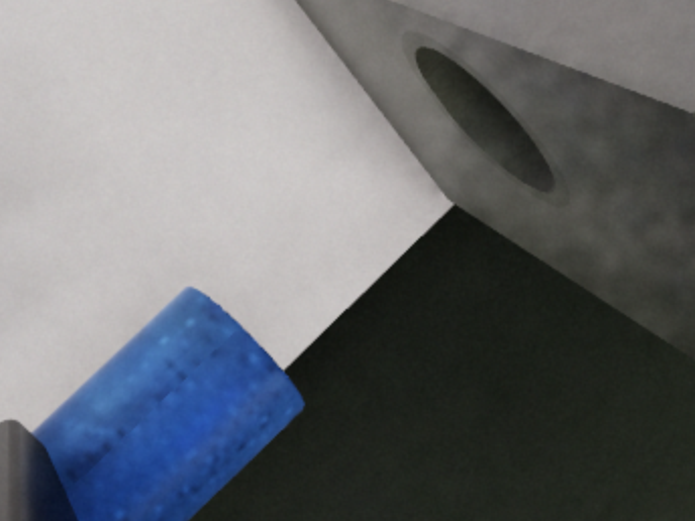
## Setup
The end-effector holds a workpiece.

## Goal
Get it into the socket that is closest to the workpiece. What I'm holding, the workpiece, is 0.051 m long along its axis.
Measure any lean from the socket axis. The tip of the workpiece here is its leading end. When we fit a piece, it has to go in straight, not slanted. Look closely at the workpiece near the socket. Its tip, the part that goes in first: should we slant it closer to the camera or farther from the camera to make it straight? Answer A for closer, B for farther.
A
